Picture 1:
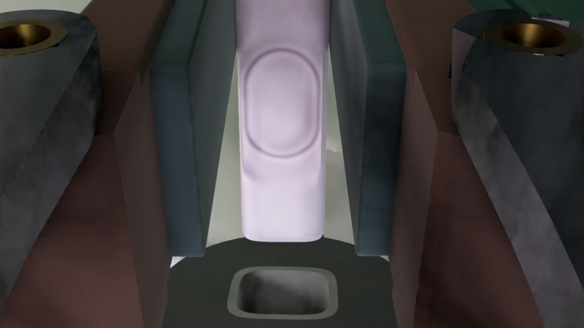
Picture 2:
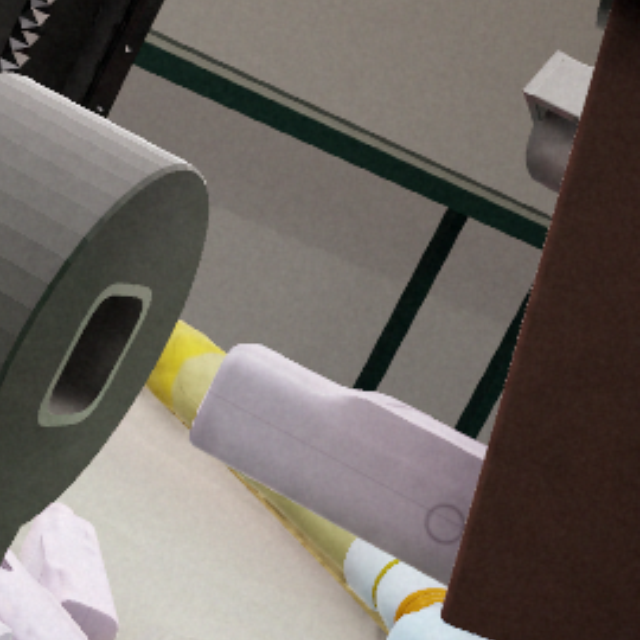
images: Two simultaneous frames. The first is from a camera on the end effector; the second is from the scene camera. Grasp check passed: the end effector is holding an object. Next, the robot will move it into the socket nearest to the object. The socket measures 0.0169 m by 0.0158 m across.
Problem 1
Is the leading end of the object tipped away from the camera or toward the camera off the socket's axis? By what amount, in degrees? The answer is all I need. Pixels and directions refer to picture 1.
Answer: away, 2°
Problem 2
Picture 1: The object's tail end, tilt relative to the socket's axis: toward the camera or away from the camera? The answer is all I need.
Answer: toward
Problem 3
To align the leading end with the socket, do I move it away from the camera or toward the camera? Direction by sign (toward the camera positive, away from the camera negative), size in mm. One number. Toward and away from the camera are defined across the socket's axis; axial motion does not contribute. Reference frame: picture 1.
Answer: -4
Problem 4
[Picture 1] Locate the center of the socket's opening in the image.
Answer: (283, 291)
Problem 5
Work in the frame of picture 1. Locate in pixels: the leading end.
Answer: (283, 227)
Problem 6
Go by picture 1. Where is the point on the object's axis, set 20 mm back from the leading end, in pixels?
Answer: (283, 118)
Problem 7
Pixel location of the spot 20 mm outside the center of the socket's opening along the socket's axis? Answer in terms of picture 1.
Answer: (283, 192)
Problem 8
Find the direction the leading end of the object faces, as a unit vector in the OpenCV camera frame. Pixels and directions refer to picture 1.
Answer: [0.00, 0.92, 0.38]
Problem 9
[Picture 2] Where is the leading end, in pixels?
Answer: (220, 390)
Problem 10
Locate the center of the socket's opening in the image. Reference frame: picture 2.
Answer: (96, 354)
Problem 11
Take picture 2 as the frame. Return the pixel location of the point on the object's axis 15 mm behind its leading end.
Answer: (338, 453)
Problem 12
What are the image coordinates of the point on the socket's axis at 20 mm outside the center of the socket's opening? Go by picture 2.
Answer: (242, 441)
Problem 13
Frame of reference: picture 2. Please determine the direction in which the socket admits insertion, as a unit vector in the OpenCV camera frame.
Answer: [-0.81, -0.46, 0.37]
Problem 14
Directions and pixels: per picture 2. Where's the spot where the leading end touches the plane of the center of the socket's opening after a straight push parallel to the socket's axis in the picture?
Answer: (110, 326)
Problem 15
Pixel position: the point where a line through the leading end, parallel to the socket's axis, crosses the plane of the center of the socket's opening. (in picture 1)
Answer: (283, 302)
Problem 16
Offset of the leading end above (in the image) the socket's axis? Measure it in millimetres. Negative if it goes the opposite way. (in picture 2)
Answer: 4
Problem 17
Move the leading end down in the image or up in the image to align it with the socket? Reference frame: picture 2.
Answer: down
